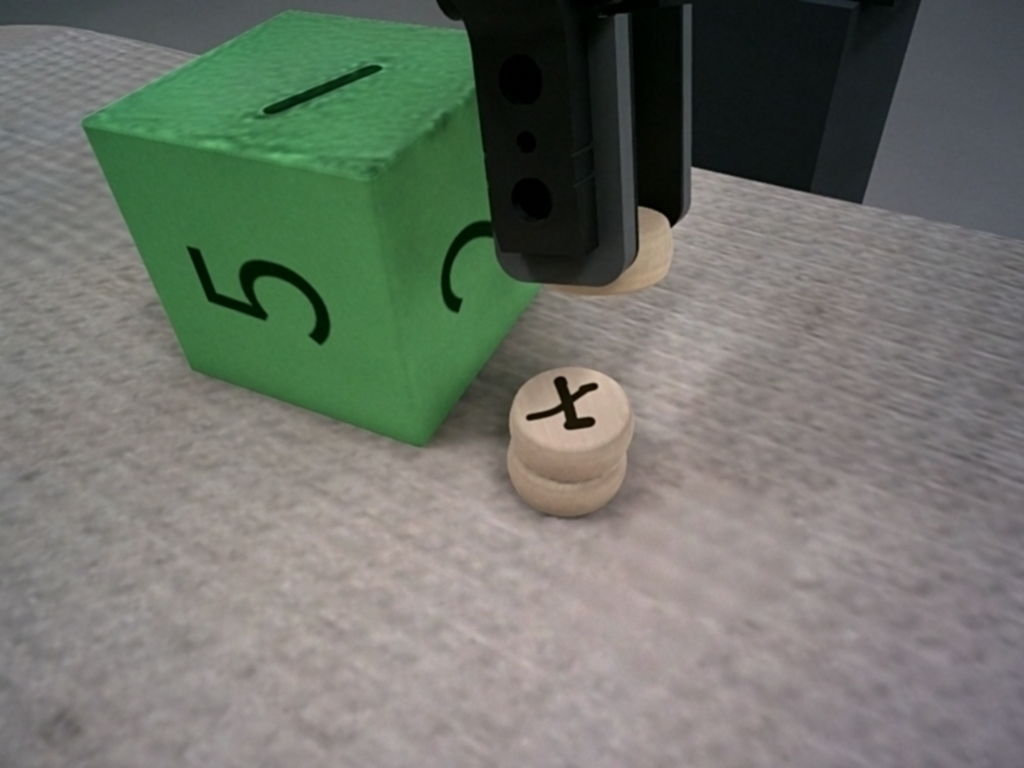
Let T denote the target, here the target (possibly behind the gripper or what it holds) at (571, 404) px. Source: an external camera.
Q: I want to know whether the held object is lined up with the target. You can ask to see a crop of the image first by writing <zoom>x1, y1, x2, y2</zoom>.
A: <zoom>360, 190, 680, 510</zoom>
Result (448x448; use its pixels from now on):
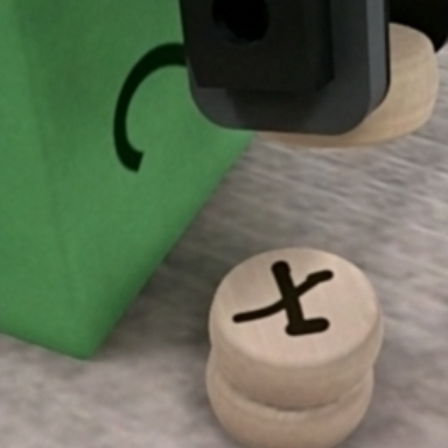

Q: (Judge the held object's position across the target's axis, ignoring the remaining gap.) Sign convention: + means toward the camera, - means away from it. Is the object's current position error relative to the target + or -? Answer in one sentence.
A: The error is -.

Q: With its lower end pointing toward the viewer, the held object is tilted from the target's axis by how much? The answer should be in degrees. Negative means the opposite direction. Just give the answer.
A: +17

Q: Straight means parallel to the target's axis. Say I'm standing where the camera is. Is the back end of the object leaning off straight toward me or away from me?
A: Away

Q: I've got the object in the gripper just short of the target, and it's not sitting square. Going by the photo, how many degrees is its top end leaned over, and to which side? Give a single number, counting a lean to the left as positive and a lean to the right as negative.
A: 2°

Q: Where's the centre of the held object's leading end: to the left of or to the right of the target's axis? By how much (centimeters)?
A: 0.53 cm right

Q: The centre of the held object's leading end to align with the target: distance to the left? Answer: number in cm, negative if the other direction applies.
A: +0.53

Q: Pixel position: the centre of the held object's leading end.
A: [337, 119]

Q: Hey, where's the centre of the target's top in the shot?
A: [295, 299]

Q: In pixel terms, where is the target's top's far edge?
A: [297, 243]

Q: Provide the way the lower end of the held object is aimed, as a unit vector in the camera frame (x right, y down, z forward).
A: [0.07, 0.89, 0.45]

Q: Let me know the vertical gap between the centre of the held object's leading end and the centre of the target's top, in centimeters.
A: 2.65

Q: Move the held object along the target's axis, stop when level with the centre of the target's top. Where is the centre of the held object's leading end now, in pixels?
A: [333, 270]
